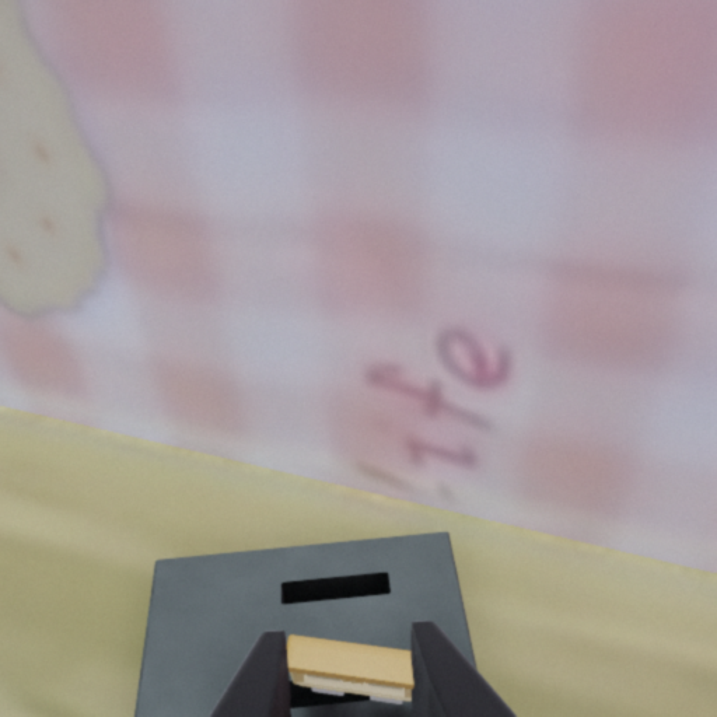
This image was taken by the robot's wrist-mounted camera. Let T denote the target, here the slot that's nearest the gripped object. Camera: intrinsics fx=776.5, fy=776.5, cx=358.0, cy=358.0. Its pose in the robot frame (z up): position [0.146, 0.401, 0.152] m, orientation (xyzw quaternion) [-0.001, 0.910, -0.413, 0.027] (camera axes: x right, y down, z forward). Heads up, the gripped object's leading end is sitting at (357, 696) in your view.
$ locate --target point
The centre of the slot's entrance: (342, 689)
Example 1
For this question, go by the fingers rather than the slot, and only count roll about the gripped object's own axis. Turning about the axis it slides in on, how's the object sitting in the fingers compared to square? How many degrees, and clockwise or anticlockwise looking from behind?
12 degrees clockwise

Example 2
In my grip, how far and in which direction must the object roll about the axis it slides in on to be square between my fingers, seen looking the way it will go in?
12° counterclockwise

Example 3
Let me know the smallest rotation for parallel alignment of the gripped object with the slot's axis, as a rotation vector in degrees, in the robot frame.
[11, 1, 0]

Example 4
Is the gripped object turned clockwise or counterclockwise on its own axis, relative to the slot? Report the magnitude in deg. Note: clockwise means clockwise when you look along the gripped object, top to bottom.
clockwise, 13°

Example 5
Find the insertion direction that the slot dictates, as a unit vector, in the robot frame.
[0.00, 0.00, -1.00]

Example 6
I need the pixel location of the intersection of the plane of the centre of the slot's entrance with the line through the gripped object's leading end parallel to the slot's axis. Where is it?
(357, 701)

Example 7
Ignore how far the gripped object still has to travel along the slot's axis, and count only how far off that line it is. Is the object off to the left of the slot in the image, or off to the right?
It's off to the right.

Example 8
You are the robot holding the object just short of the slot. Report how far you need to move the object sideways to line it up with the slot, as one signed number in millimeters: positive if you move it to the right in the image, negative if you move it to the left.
-2.1 mm

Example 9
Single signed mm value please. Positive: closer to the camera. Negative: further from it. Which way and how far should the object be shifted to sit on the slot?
-2.2

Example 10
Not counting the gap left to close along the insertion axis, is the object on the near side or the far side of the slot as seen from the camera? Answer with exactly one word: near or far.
near

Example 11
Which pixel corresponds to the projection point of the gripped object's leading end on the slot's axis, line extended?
(341, 684)

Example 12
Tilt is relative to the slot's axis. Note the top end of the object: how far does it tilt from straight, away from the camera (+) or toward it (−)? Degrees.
-11°

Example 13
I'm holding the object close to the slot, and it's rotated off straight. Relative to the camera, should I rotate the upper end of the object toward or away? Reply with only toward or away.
away

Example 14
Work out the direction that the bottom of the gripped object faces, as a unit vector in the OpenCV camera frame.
[0.04, 0.62, 0.79]

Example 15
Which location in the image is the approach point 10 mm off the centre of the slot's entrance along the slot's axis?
(338, 657)

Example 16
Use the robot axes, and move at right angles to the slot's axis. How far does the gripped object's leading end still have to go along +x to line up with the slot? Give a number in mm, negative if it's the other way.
2.4

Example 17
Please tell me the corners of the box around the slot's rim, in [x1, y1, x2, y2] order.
[281, 669, 404, 709]
